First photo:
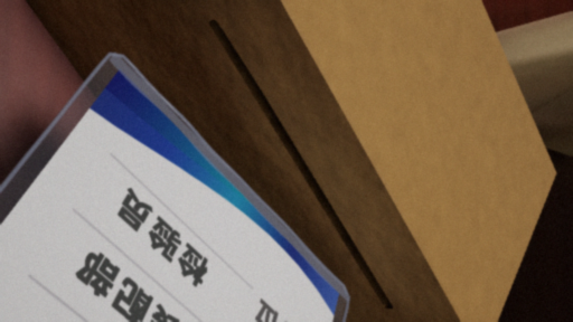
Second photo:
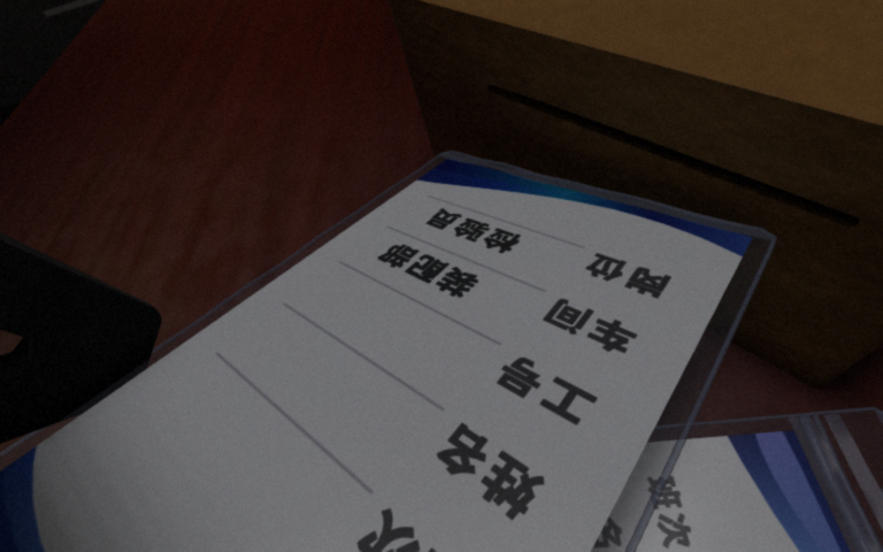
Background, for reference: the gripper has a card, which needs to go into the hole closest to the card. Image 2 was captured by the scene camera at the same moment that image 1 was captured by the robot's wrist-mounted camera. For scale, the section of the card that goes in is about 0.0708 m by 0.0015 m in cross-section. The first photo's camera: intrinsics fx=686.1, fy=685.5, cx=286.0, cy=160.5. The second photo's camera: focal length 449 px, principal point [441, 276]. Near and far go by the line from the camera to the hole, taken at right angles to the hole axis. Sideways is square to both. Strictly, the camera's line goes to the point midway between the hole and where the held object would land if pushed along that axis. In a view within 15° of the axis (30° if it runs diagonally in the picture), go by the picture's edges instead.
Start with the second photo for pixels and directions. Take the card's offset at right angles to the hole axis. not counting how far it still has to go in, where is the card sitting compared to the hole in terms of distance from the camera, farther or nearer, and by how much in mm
farther, 10.3 mm
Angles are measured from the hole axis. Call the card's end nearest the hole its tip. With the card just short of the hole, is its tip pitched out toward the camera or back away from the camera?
Back away from the camera
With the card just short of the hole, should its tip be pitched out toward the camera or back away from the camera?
Out toward the camera
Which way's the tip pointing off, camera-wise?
Away from the camera.
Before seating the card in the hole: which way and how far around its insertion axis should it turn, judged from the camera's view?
clockwise 6°
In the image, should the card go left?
No
